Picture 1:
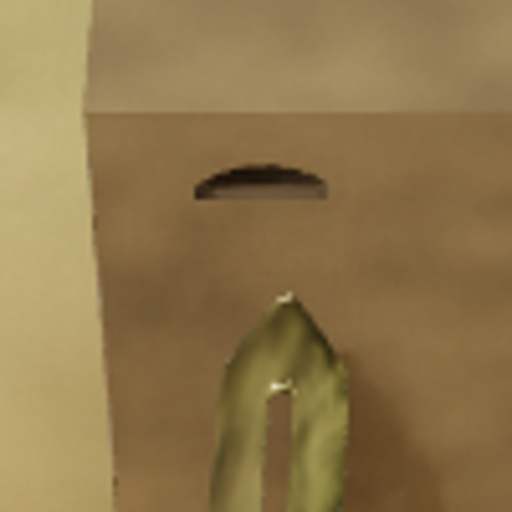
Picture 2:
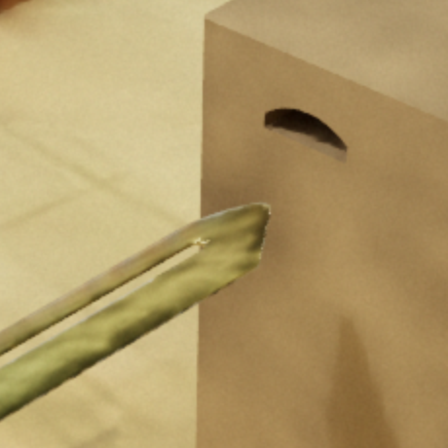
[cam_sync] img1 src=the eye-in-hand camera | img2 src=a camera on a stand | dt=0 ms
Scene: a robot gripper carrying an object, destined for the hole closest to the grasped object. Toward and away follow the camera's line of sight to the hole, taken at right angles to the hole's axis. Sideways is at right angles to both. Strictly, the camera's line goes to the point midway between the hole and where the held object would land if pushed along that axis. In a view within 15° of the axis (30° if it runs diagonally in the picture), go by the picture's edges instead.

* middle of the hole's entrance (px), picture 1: x=261, y=182
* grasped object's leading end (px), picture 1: x=288, y=297
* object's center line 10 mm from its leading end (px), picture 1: x=280, y=401
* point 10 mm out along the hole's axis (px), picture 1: x=260, y=275
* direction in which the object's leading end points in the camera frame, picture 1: [0.08, -0.74, 0.67]
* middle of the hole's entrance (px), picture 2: x=305, y=129
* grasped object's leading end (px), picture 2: x=267, y=206
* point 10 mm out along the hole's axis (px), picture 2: x=241, y=167
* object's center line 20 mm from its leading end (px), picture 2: x=123, y=297
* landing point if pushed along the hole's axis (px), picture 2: x=320, y=173
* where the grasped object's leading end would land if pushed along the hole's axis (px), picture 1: x=288, y=221
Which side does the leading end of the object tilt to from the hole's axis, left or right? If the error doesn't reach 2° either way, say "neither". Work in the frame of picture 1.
right
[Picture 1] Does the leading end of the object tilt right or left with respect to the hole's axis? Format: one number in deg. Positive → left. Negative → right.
-3.3
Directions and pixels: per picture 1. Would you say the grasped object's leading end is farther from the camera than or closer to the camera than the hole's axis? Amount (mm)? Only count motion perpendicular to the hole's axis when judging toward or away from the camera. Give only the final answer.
4 mm farther
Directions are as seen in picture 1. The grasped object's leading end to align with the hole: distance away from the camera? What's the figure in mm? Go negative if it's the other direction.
-4
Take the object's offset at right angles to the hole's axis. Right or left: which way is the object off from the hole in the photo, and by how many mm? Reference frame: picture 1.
Right, 2 mm
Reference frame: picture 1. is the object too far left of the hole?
no
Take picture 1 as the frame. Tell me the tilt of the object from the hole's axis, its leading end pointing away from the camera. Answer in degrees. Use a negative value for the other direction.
-3.9
